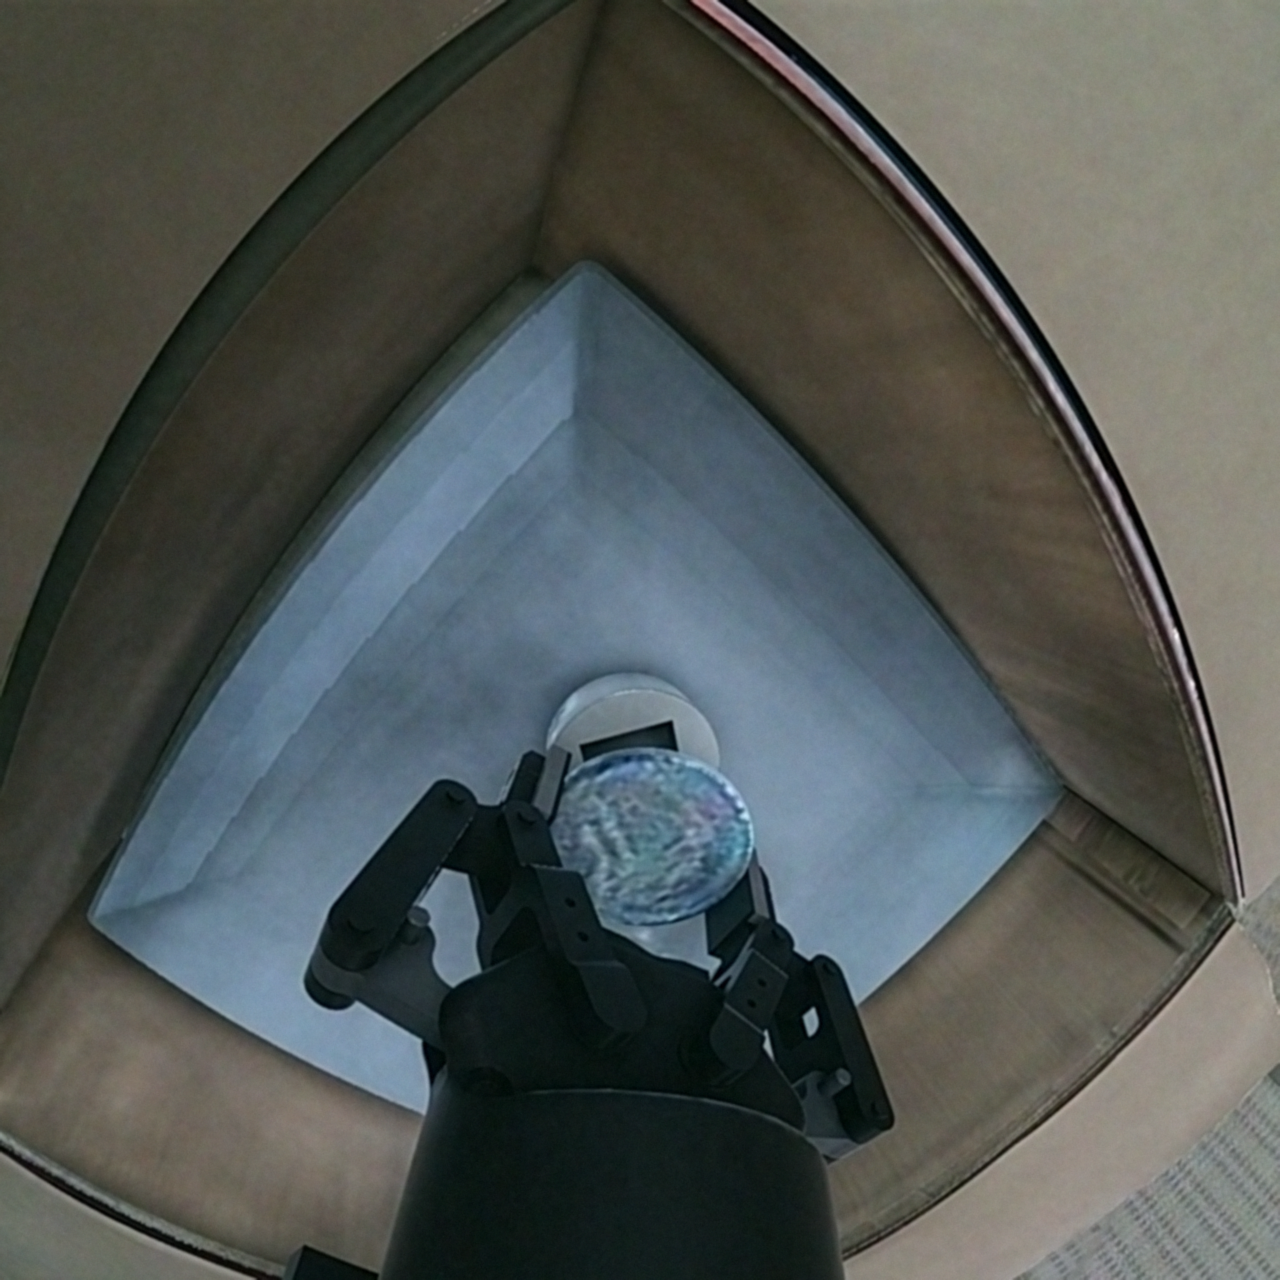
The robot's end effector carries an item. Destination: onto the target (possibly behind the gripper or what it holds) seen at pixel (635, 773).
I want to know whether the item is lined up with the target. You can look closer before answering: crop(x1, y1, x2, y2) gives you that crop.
crop(450, 640, 810, 1000)
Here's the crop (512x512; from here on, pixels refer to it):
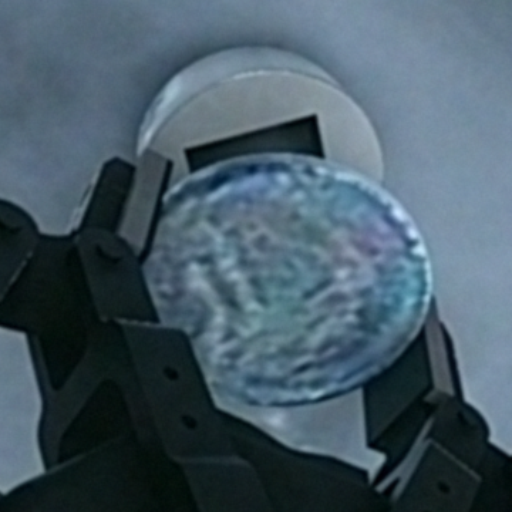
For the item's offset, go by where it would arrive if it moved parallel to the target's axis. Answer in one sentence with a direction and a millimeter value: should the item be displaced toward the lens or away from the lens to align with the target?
It should be displaced 6.7 mm toward the lens.
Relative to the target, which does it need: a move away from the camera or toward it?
toward
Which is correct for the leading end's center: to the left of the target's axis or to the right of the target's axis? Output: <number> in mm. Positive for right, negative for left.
-5.2
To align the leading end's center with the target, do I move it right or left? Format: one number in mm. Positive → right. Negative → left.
5.2
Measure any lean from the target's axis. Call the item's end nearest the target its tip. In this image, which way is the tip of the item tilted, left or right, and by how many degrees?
Right, 12 degrees
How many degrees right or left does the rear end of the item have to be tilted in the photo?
12° right.
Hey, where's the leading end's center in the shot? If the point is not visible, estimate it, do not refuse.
(277, 284)
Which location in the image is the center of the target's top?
(264, 189)
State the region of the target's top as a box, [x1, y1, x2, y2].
[136, 70, 386, 295]
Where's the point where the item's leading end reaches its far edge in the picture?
(320, 390)
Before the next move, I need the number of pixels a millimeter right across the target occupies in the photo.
4.2
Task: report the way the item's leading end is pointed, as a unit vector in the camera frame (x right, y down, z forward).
[0.01, -0.31, 0.95]
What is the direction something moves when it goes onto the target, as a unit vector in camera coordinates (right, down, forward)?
[-0.20, -0.28, 0.94]
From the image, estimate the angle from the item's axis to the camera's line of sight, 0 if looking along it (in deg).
36 degrees
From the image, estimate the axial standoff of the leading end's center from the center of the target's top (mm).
28.2 mm
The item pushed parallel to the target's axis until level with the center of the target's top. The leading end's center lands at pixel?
(252, 219)
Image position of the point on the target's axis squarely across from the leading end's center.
(290, 252)
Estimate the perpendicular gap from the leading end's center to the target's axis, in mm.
8.5 mm
